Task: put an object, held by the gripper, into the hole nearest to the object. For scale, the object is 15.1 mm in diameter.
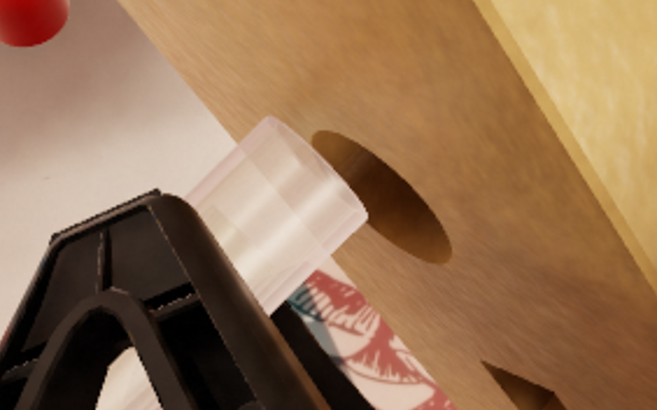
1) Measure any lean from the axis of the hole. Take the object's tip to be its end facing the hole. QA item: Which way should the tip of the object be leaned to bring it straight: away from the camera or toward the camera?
The tip should be leaned 9° away from the camera.
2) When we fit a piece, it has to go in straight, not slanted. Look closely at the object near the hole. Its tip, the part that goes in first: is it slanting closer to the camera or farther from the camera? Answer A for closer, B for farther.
A
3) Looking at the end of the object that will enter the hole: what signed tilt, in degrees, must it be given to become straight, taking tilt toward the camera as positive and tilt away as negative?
-9°
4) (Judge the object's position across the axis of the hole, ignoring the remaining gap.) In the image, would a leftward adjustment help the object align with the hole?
No
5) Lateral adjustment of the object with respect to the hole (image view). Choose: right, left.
Right
